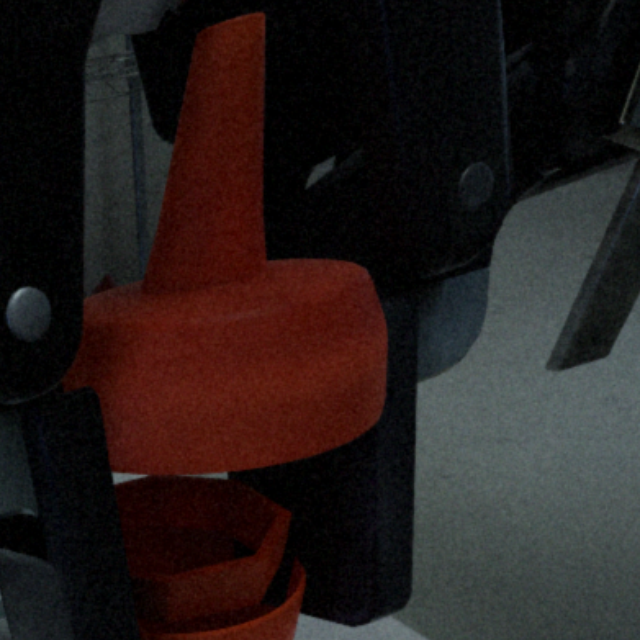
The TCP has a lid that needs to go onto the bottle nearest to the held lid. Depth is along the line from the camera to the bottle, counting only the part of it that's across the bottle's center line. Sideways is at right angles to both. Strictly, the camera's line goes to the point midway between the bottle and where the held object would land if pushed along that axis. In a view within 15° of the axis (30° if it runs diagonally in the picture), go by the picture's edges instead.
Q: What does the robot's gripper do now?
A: It's lined up and straight, so slide it straight on.
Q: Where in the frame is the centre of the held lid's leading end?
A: [186, 416]
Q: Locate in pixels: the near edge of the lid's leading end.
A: [183, 482]
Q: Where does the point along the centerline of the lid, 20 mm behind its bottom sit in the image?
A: [207, 204]
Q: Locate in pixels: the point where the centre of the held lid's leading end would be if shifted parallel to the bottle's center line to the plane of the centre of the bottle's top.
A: [177, 527]
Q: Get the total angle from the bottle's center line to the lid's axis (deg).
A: 1.0
